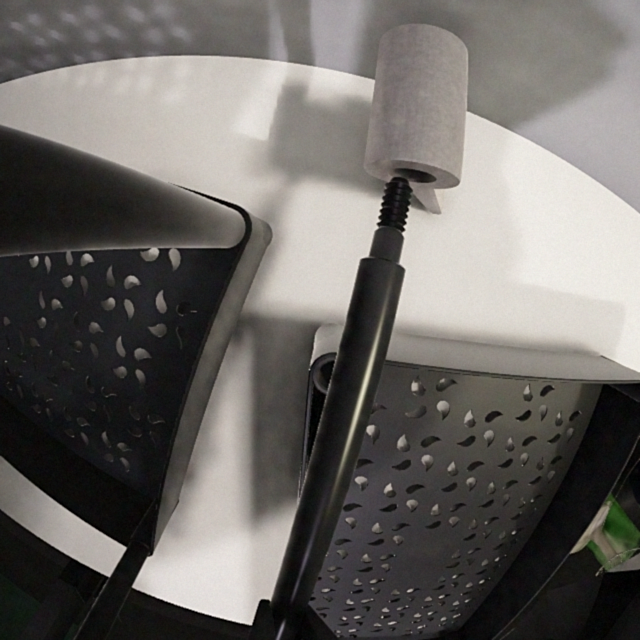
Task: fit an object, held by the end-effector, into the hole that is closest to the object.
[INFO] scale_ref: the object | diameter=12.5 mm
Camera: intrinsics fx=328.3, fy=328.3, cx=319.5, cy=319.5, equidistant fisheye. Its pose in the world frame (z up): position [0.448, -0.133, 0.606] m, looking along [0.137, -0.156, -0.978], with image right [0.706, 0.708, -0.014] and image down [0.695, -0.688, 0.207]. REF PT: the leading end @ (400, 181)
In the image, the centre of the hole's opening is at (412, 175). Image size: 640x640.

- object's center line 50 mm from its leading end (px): (361, 356)
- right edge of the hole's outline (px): (436, 180)
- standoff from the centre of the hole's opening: 2.7 mm
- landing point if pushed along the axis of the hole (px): (401, 172)
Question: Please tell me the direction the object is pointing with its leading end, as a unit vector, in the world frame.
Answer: [-0.50, 0.83, -0.22]
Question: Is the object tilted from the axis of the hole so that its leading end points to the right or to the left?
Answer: right
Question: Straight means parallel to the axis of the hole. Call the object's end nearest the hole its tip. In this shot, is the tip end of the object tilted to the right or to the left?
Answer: It's tilted to the right.
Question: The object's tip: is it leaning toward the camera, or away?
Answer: away
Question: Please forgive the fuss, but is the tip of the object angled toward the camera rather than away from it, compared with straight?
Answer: No
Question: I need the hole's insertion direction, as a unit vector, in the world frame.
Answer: [-0.60, 0.80, 0.00]
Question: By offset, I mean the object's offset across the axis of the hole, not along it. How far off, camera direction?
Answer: 2.1 mm too close to the camera.
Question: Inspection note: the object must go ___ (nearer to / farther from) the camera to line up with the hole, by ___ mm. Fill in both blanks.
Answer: Farther from, 2.1 mm
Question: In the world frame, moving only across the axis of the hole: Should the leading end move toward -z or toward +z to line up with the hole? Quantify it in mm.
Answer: -z, 1.4 mm
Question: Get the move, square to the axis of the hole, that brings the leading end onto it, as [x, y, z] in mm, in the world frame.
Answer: [2.9, 2.2, -1.4]
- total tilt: 14 degrees
